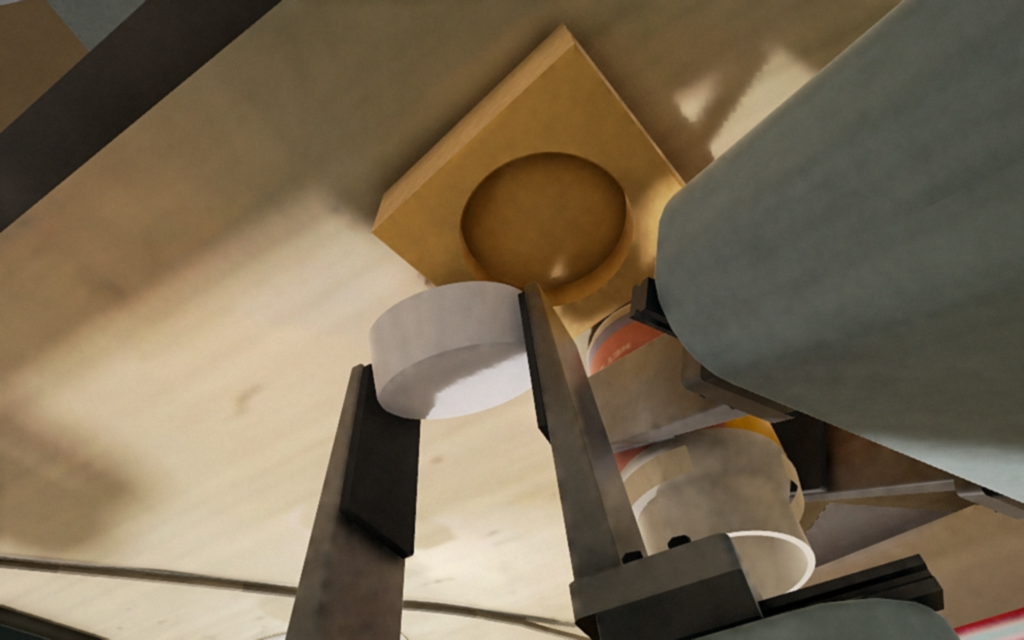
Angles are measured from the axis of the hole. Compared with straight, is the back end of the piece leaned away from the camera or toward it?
Away from the camera

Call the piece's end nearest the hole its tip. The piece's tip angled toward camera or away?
toward

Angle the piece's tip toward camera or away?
away

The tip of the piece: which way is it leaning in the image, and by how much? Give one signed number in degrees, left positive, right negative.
12°

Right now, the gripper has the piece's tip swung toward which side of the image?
Left

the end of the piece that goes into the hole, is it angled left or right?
left

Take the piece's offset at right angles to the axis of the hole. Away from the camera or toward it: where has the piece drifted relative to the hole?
Away from it

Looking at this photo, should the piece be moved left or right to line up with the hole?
It should be moved right.

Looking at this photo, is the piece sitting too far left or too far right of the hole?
It's sitting too far left.

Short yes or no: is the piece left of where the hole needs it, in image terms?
Yes
